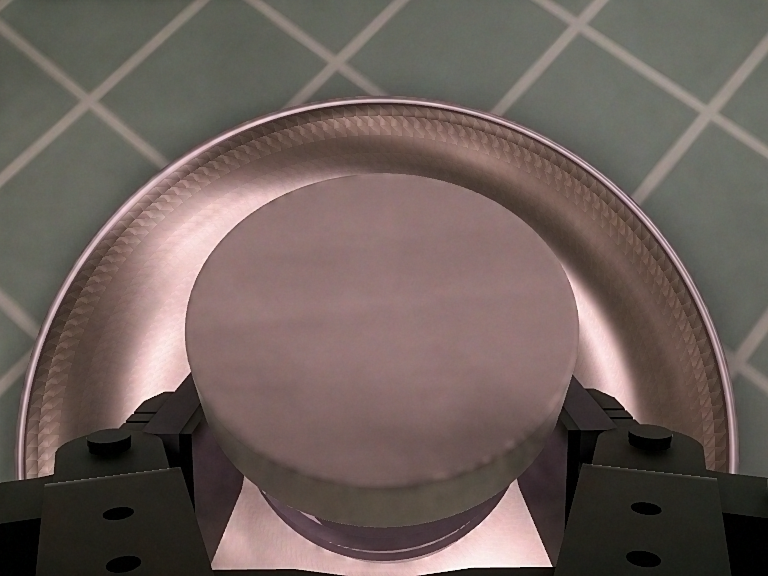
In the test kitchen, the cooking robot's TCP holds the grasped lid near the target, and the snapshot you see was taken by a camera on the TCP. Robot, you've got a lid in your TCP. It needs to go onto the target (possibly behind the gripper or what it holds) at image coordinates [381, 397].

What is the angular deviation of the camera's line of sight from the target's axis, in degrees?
12.2 degrees

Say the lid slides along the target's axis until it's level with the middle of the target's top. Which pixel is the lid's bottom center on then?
(383, 370)

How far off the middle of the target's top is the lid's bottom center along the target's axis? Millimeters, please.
Unclear when looking along the axis: about 2 to 16 mm. A side view would help.

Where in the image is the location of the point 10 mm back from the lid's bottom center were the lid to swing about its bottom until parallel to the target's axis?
(380, 335)

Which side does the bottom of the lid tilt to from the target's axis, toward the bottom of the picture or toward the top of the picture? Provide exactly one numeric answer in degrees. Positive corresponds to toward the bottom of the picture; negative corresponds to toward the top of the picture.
20.0

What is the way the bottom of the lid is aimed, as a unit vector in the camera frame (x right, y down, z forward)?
[0.00, 0.64, 0.77]

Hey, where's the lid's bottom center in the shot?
(382, 354)

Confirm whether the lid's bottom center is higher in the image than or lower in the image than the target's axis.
Higher

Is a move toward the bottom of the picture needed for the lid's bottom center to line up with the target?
Yes

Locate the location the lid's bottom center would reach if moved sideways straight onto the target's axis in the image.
(379, 383)
